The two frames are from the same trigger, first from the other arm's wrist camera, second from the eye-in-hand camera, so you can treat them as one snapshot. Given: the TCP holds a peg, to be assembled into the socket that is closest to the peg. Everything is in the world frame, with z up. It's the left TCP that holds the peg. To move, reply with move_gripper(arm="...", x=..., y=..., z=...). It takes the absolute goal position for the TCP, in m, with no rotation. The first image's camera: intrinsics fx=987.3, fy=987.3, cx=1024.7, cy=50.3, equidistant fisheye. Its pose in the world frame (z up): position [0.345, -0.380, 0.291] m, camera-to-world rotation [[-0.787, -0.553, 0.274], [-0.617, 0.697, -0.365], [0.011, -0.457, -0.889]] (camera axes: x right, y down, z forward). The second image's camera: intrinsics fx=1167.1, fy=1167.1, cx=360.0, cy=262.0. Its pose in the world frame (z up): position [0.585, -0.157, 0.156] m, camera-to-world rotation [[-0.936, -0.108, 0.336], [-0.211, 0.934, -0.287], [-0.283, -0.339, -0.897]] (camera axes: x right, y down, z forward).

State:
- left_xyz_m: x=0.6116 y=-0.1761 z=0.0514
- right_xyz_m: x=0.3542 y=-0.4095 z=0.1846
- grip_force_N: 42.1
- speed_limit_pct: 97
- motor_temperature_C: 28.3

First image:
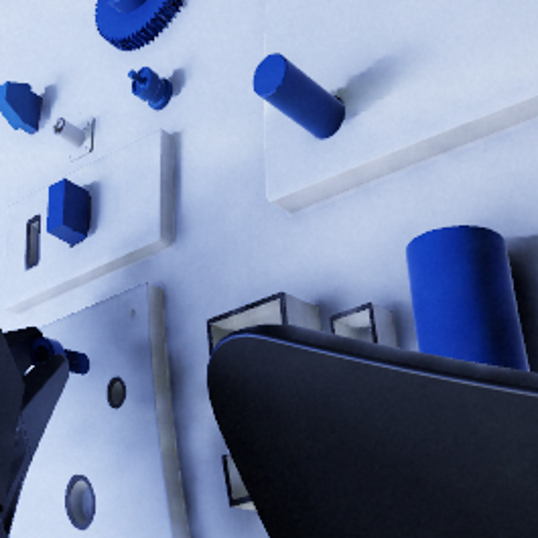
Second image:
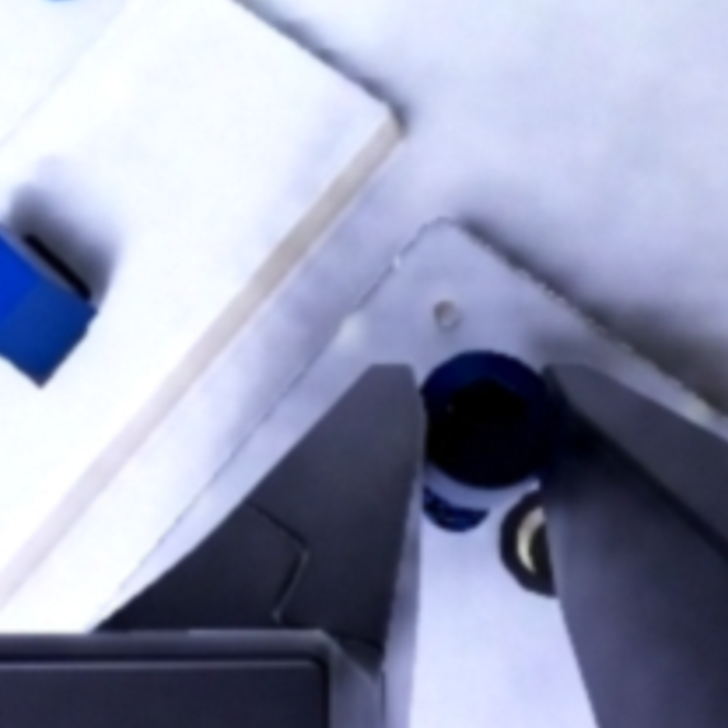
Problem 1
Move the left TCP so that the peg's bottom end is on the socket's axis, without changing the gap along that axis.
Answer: move_gripper(arm="left", x=0.6025, y=-0.1747, z=0.0514)
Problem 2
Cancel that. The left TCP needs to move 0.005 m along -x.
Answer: move_gripper(arm="left", x=0.6066, y=-0.1761, z=0.0514)
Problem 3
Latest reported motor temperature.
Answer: 28.3 C
